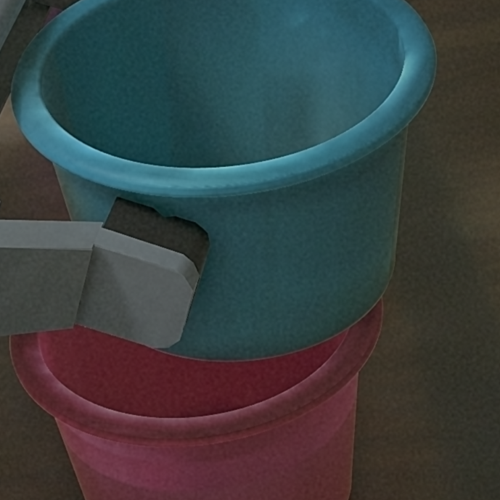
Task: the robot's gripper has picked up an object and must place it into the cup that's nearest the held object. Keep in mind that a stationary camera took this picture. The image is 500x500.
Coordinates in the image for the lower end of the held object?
[243, 269]

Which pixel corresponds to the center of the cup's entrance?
[193, 311]

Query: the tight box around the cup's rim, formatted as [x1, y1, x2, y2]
[40, 216, 352, 416]

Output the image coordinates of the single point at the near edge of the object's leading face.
[257, 363]

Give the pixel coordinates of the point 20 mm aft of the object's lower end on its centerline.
[234, 181]

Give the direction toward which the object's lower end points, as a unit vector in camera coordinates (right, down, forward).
[0.11, 0.78, 0.61]

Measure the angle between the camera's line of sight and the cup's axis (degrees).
52

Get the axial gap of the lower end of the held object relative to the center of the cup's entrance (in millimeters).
7.5

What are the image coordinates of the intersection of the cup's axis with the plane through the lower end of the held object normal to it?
[189, 280]

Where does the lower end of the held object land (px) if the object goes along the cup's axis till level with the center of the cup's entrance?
[247, 301]

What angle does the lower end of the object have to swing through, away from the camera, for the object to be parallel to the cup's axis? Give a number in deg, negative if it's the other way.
+1

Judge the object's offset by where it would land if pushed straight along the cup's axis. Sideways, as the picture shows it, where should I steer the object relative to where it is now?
Further left

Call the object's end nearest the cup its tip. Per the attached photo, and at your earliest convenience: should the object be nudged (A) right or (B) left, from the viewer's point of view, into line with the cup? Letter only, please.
B

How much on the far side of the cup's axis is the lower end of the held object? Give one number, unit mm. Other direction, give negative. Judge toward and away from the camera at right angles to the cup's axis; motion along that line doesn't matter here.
+1.0

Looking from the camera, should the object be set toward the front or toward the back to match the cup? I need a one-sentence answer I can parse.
It should be set toward the front.

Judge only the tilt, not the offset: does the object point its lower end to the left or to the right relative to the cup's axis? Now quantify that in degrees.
1° left
